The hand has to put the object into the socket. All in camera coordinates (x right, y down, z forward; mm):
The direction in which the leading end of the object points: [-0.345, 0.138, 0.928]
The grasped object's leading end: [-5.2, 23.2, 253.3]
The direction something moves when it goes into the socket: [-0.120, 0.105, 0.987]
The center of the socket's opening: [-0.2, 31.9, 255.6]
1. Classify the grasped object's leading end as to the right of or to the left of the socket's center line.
left
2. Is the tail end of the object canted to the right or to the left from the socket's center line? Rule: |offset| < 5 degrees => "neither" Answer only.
right
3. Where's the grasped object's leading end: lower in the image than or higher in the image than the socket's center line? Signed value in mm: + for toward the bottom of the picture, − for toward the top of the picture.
-8.4
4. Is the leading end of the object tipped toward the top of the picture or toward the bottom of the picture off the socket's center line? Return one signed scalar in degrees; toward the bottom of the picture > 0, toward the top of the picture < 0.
2
